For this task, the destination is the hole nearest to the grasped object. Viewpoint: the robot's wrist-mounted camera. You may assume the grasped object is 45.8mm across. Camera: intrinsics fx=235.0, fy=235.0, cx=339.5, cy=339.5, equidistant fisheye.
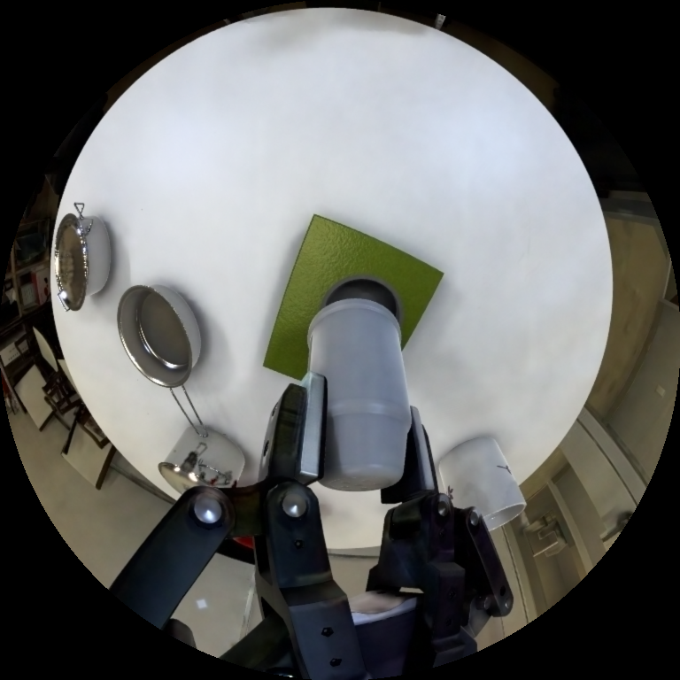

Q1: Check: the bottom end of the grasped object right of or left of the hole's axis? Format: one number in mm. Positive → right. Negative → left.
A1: -5.1
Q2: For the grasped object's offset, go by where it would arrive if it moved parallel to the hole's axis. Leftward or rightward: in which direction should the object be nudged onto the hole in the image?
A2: Rightward
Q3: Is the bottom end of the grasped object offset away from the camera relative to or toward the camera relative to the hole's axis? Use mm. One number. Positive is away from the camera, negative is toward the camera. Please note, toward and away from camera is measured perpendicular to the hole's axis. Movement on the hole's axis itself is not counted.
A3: -0.6
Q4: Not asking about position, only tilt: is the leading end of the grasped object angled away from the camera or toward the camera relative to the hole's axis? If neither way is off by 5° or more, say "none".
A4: toward
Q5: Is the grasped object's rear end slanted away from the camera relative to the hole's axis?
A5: yes
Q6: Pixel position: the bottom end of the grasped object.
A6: (354, 336)
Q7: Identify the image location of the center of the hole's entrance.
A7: (361, 316)
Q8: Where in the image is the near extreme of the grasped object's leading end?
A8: (350, 297)
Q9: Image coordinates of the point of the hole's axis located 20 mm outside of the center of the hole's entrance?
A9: (363, 329)
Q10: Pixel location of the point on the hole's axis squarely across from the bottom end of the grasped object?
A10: (364, 337)
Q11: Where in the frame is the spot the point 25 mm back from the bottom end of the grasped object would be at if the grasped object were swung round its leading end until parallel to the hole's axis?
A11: (355, 362)
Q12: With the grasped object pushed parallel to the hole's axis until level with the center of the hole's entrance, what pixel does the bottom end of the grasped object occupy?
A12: (353, 316)
